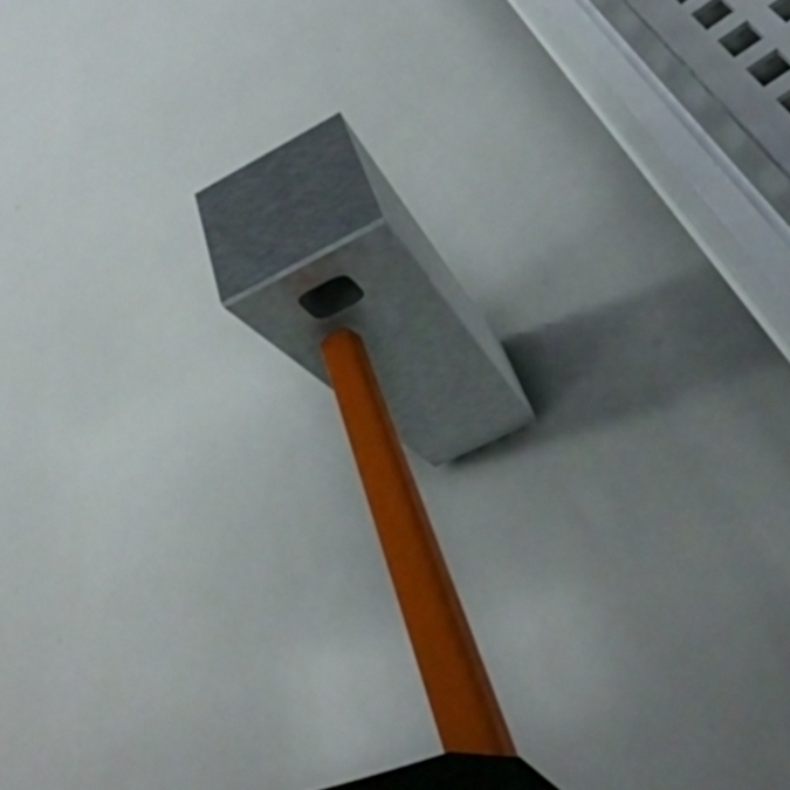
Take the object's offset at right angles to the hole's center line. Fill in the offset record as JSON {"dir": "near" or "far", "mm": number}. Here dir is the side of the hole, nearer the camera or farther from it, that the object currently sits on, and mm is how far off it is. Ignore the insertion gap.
{"dir": "far", "mm": 6}

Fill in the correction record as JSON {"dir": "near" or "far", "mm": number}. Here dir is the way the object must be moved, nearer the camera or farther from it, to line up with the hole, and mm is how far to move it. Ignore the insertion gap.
{"dir": "near", "mm": 6}

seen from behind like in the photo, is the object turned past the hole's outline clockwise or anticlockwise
anticlockwise
